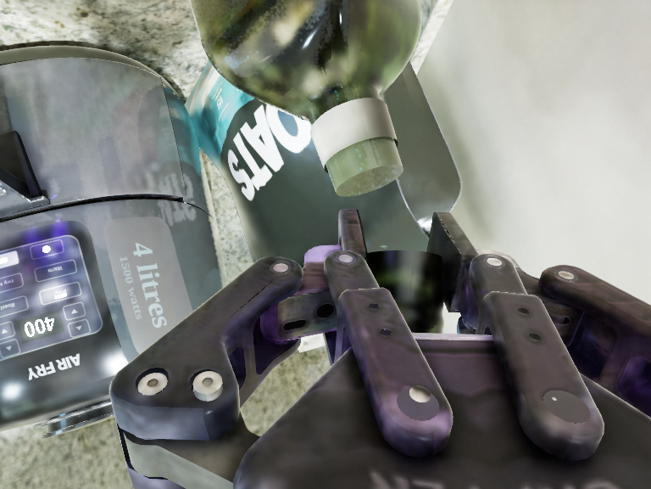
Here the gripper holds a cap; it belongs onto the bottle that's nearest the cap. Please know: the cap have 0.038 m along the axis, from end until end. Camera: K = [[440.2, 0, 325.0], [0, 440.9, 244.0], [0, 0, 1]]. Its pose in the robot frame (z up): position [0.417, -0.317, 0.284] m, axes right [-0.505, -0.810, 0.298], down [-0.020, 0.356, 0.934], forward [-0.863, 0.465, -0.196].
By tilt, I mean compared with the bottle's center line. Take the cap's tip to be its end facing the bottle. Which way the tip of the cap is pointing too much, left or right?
It points too much to the right.

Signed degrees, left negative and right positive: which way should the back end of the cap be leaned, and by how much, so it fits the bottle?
+18.3°

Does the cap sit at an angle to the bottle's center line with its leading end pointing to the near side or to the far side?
Far side

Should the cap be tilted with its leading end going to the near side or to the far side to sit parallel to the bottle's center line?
Near side

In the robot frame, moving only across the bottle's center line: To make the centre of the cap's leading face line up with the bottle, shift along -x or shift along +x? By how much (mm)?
-x, 5 mm

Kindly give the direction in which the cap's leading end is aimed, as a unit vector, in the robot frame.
[-0.18, -0.27, -0.95]

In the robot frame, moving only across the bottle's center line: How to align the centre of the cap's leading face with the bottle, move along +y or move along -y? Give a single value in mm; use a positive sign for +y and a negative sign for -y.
2

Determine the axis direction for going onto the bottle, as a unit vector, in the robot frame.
[0.00, 0.00, -1.00]

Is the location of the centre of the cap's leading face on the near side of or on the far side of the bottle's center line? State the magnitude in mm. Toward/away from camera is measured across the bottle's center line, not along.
Near side, 5 mm

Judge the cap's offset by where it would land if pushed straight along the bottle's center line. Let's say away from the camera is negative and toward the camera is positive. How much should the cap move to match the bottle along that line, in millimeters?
-5 mm

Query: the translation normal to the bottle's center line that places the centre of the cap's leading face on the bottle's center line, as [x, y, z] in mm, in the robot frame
[-4.9, 2.3, 0.0]

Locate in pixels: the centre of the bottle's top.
(369, 181)

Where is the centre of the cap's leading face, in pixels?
(398, 259)

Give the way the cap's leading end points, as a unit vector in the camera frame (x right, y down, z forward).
[0.03, -0.98, 0.22]

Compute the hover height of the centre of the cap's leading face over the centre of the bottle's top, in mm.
32 mm

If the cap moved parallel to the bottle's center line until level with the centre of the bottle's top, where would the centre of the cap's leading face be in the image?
(369, 177)

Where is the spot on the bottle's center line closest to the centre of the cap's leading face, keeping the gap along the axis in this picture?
(397, 261)

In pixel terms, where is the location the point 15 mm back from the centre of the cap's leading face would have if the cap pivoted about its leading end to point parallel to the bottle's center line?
(412, 299)
